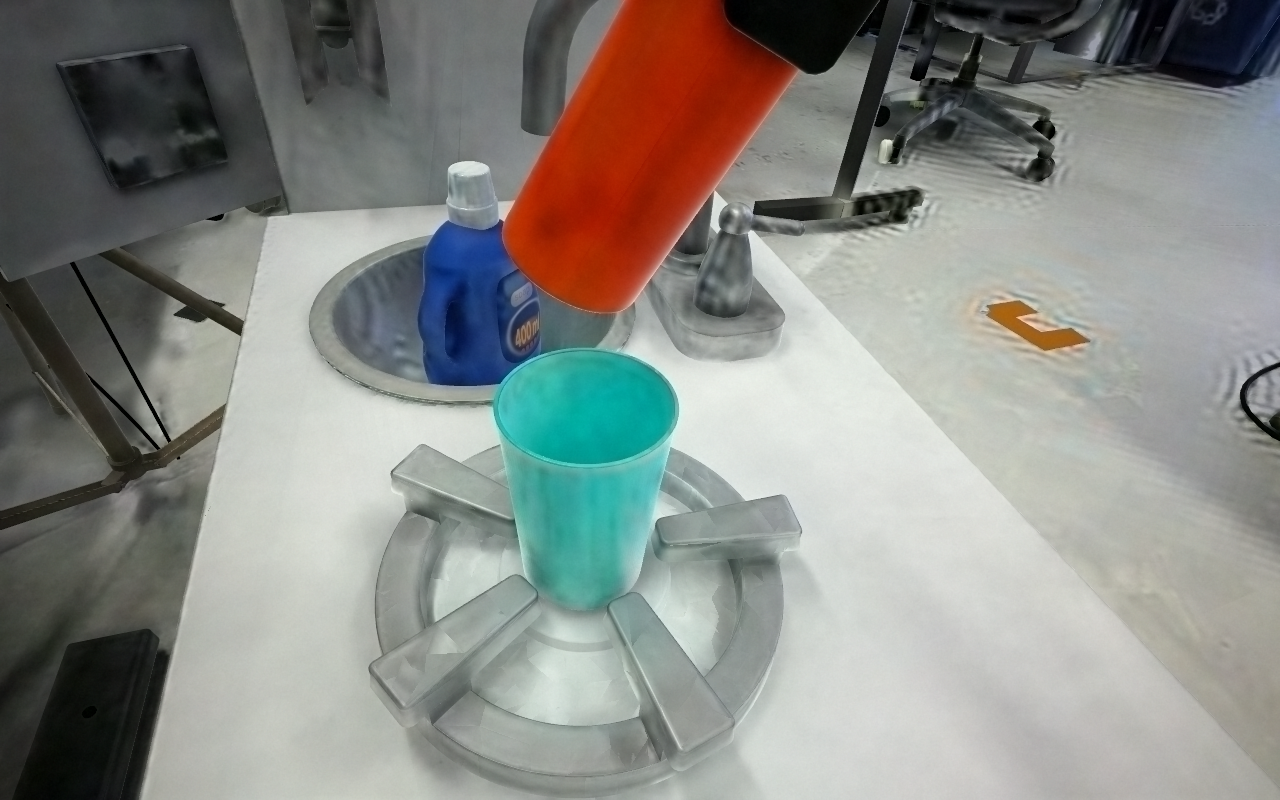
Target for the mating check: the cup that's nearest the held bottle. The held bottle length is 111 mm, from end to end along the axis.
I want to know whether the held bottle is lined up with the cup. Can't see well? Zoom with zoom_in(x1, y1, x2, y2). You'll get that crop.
zoom_in(200, 0, 840, 640)
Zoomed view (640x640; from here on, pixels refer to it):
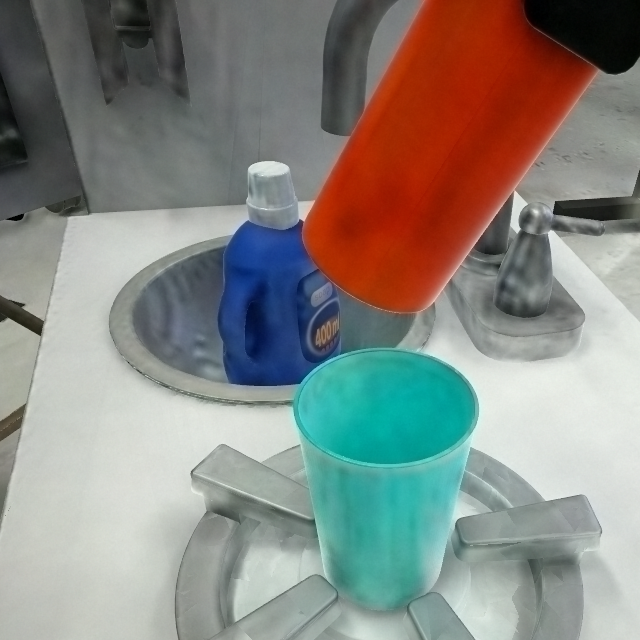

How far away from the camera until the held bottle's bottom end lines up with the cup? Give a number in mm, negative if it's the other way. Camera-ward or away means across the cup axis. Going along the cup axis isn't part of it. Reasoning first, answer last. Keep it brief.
Lower end at (369, 263), cup at (387, 401)
Gap along the axis ≈ 35.2 mm
Pushed straight in, it lands at (368, 378)
Its miss has a component of 22.8 px away from the camera
Scale that way ≈ 2.35 px/mm
Offset = 22.8 / 2.35 = 9.7 mm
=> -9.7

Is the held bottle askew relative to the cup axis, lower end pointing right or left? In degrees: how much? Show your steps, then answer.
Lower end at (369, 263)
50 mm back along its center line: (482, 72)
If it were straight, that would be at (371, 31)
The difference has a component of 112.5 px right
At about 5.11 px/mm, that's 112.5 / 5.11 = 22.0 mm
Its tail end leans asin(22.0 / 50) = 26° that way, so its lower end points left
=> 26° left

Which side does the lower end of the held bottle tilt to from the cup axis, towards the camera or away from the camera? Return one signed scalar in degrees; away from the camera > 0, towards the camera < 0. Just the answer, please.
4
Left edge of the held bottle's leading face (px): (299, 231)
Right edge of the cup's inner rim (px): (474, 403)
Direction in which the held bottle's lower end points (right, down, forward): [-0.51, 0.64, 0.58]
